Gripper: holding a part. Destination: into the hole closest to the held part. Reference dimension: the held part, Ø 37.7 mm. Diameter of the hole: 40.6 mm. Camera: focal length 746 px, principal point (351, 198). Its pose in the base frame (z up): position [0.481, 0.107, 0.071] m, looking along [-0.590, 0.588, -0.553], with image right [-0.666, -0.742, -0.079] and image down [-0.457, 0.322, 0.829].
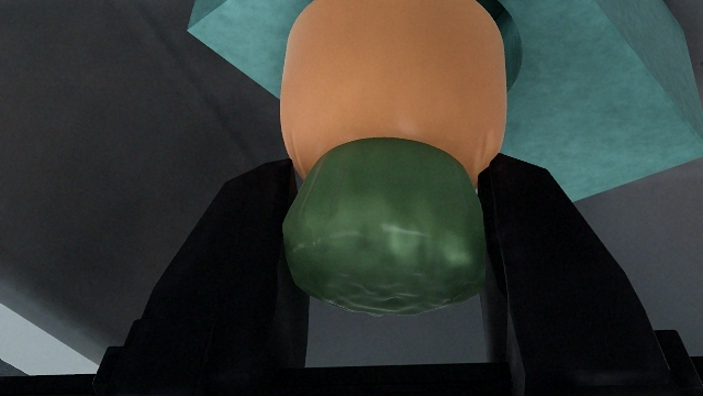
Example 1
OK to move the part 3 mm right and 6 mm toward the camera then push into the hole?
No. That move goes the wrong way. Swing the part's back end 4 degrees toward the camera, pivoting on its leading end. Move the part 3 mm right and 6 mm away from the camera. Then push it straight in.
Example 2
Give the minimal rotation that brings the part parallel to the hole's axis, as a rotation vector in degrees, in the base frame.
[2, 3, 0]
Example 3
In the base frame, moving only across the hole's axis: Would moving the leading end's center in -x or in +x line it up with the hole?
-x
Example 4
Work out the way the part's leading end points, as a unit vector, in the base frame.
[0.06, -0.04, -1.00]
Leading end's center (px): (395, 54)
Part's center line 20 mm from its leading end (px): (390, 150)
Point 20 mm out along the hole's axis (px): (406, 145)
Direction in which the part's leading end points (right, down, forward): [0.07, -0.87, 0.49]
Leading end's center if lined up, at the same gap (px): (410, 78)
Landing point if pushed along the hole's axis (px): (396, 35)
